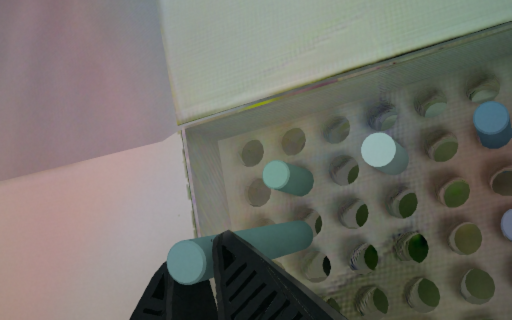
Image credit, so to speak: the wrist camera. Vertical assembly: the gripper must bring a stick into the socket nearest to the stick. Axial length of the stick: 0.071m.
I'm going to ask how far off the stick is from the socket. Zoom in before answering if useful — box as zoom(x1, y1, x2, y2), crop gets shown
zoom(220, 180, 330, 290)
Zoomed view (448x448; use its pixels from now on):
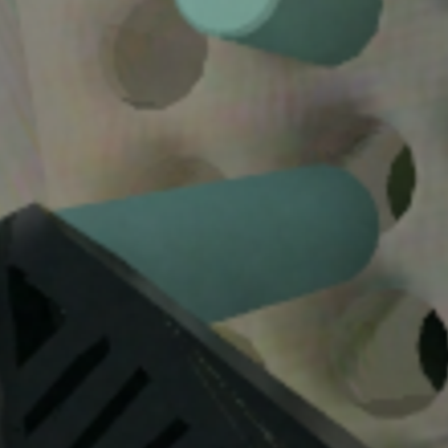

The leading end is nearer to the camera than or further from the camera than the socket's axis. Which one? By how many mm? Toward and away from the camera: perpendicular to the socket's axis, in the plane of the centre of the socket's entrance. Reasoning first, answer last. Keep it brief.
Leading end at [320, 225], socket at [356, 176]
Gap along the axis ≈ 0.7 mm
Pushed straight in, it lands at [324, 225]
Its miss has a component of 26.9 px further from the camera
Scale that way ≈ 13.45 px/mm
Offset = 26.9 / 13.45 = 2.0 mm
Final answer: 2.0 mm further

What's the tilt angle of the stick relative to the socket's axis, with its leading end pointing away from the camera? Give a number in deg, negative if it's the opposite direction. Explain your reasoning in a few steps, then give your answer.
If it were straight, the stick would be seen about 20° from end-on
It's seen about 17° from end-on
Its rear end leans 20 - 17 = 3° nearer to the camera, so its leading end points further from the camera
Final answer: +3

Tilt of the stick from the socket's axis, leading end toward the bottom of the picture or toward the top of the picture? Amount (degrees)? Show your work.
Leading end at [320, 225]
30 mm back along its center line: [175, 260]
If it were straight, that would be at [147, 212]
The difference has a component of 44.9 px toward the bottom of the picture
At about 17.1 px/mm, that's 44.9 / 17.1 = 2.6 mm
Its rear end leans asin(2.6 / 30) = 5° that way, so its leading end points toward the top of the picture
Final answer: 5 deg up

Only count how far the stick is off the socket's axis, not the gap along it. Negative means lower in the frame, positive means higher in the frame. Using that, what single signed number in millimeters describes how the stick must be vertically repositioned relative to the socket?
+3.6 mm

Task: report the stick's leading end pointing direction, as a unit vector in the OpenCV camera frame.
[0.35, 0.05, 0.94]

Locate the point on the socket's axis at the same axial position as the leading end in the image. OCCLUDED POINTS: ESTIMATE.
[352, 176]
